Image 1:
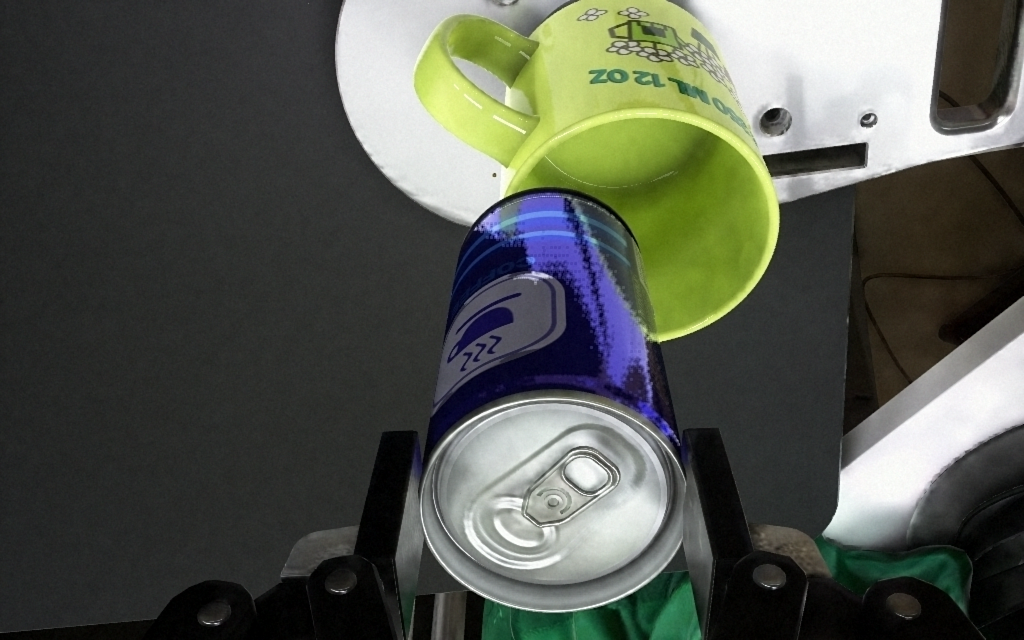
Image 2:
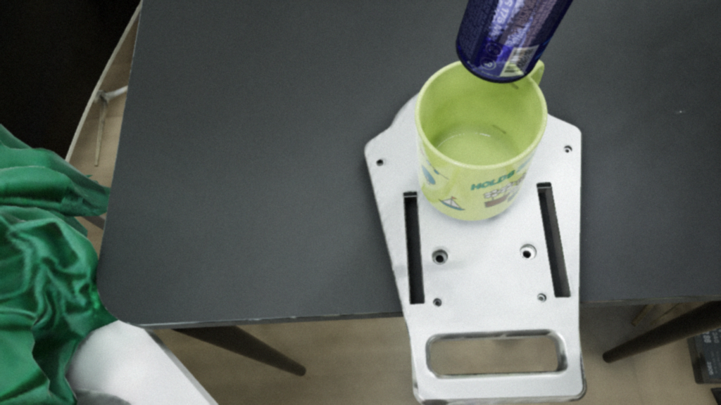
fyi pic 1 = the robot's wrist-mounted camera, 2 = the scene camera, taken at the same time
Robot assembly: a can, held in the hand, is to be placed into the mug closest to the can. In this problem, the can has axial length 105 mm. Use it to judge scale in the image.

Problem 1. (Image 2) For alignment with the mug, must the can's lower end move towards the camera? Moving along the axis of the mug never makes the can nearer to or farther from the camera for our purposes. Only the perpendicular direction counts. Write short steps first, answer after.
Image 2: leading end at (496, 49), mug at (480, 110)
Image 1: leading end at (549, 273), mug at (637, 237)
Let g be the gap along the axis, d the offset away from image 2's camera, and s the offset to the right in image 2
s ≈ 3.5 mm
In image 2 it looks 38.8 mm out along the axis: 0.54 g + 0.84 d - 0.01 s = 38.8
In image 1 it looks 6.0 mm out along the axis: 0.56 g - 0.25 d - 0.79 s = 6.0
Solving: g = 28.2 mm, d = 28.1 mm
Answer: Yes
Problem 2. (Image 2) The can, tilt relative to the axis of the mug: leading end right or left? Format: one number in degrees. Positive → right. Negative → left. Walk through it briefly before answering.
Leading end at (496, 49)
30 mm back along its center line: (511, 15)
If it were straight, that would be at (502, 15)
The difference has a component of 8.9 px right
At about 1.78 px/mm, that's 8.9 / 1.78 = 5.0 mm
Its rear end leans asin(5.0 / 30) = 10° that way, so its leading end points left
Answer: -10
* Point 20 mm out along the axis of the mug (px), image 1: (643, 275)
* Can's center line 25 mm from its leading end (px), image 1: (550, 315)
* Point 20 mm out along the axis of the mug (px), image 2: (483, 93)
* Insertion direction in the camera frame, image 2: [0.12, 0.39, 0.92]
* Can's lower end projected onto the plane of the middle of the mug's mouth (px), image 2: (491, 76)
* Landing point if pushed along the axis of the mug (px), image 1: (548, 219)
